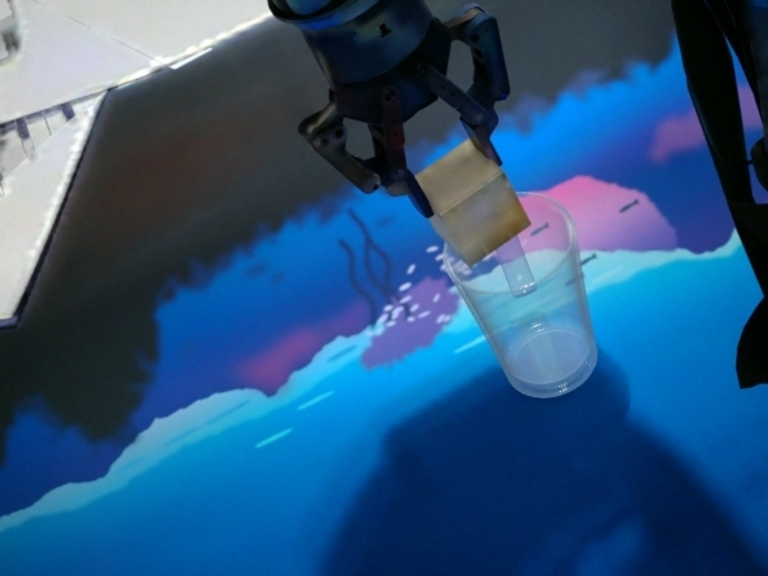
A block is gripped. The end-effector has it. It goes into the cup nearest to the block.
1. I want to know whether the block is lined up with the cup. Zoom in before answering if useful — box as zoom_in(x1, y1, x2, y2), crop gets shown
zoom_in(330, 140, 630, 440)
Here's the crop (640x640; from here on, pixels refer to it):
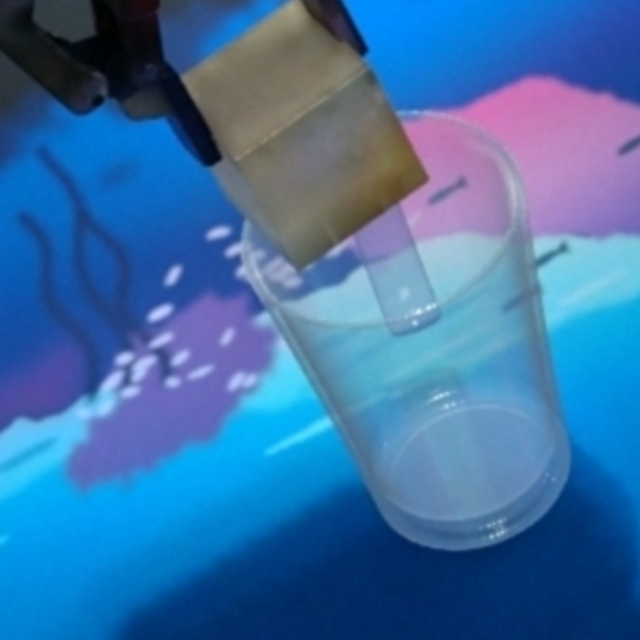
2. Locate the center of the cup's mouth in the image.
(380, 215)
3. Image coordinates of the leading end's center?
(327, 190)
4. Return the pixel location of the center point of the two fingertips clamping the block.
(279, 105)
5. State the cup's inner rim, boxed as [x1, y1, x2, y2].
[247, 114, 516, 320]
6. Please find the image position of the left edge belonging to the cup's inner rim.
(250, 263)
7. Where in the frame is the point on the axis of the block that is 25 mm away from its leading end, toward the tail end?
(297, 134)
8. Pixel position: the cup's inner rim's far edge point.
(347, 126)
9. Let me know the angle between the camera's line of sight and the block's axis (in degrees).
51
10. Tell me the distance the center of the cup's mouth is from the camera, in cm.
122.9 cm
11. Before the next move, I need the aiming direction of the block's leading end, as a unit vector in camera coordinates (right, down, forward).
[0.40, 0.67, 0.62]
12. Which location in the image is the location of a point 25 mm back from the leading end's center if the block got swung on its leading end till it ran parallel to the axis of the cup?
(307, 135)
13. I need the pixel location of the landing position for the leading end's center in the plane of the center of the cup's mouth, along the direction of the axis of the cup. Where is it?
(335, 212)
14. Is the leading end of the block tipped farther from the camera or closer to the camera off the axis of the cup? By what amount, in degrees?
5° closer
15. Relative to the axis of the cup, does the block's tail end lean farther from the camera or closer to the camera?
farther
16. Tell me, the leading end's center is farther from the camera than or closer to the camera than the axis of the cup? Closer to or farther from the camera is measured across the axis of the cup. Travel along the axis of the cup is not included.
farther
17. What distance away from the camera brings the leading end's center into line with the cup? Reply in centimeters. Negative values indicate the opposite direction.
-0.82
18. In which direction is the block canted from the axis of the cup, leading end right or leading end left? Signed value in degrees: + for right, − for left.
+6
